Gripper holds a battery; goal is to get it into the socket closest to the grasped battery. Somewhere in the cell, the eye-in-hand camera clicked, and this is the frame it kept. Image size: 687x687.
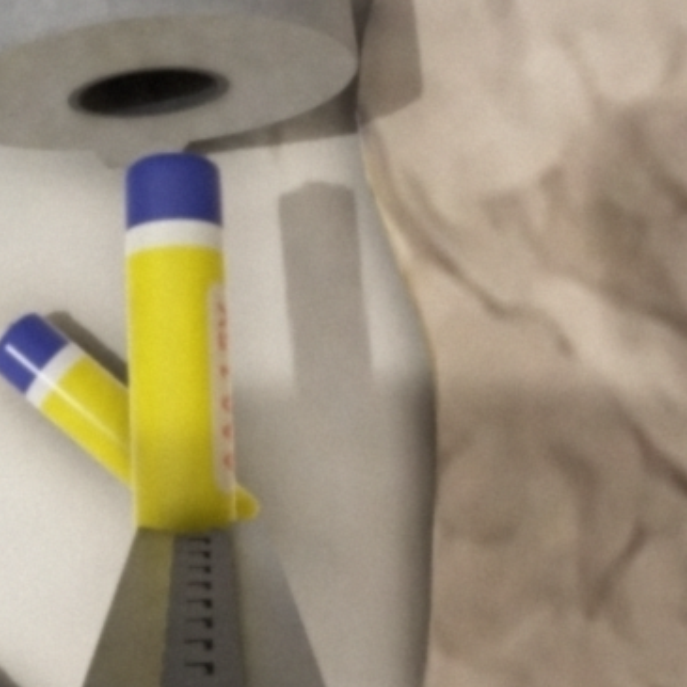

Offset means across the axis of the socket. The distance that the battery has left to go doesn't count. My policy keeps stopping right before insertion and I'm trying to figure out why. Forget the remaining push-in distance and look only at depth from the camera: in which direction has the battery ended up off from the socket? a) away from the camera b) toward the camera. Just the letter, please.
b

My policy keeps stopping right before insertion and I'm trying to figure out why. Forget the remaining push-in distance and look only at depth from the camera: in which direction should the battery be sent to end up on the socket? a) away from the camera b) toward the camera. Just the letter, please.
a

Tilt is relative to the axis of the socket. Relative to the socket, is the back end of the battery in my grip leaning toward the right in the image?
No

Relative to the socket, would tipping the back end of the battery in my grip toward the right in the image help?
Yes

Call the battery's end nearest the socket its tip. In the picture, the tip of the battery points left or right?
right

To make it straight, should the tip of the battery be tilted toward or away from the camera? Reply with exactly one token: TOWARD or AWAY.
TOWARD

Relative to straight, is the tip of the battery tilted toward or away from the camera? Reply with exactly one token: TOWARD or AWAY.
AWAY

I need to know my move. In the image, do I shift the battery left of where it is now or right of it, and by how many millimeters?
Left of it, 1.8 mm

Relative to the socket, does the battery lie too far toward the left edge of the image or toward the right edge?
It lies too far toward the right edge.
